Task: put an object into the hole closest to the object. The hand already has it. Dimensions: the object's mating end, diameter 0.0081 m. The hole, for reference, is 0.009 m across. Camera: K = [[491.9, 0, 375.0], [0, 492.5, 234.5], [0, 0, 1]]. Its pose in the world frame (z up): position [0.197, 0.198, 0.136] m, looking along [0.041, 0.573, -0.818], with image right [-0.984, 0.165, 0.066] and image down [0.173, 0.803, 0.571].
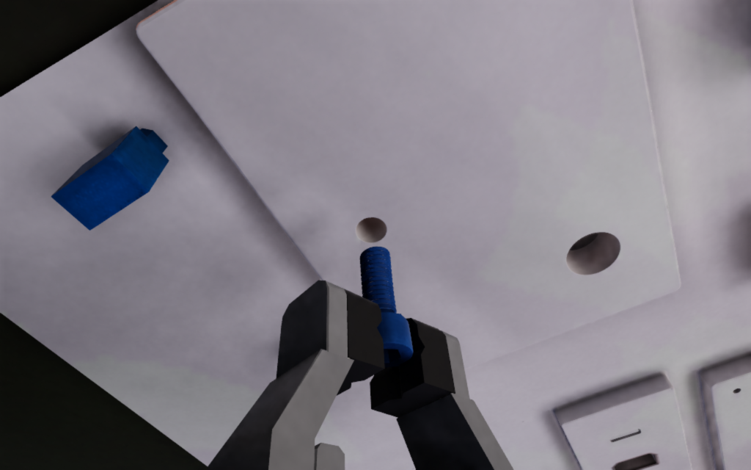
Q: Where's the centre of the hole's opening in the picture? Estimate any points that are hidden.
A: (371, 230)
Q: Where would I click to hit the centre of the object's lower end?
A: (374, 255)
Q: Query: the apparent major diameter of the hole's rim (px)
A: 30 px
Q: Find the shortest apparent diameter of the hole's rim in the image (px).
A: 25 px
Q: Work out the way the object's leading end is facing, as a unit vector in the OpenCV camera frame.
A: [-0.08, -0.77, 0.63]
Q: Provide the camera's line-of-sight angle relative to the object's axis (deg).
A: 53°
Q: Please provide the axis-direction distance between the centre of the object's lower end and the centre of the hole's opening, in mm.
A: 21 mm
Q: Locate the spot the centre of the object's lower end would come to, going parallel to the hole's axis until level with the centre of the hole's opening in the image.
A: (370, 211)
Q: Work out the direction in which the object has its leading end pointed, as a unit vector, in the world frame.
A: [-0.03, -0.27, -0.96]
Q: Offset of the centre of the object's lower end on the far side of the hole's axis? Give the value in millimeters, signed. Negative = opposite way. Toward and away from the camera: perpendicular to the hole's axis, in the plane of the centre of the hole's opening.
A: -7
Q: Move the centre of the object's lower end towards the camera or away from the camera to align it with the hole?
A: Away
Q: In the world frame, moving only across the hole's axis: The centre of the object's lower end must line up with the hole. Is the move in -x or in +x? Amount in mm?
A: +x, 1 mm
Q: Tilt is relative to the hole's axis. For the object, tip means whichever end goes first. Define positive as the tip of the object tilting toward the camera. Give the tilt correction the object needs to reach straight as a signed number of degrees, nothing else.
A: -16
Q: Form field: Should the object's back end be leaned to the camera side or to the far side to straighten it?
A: The back end should be leaned 16° to the camera side.
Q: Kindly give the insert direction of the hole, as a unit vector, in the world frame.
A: [0.00, 0.00, -1.00]
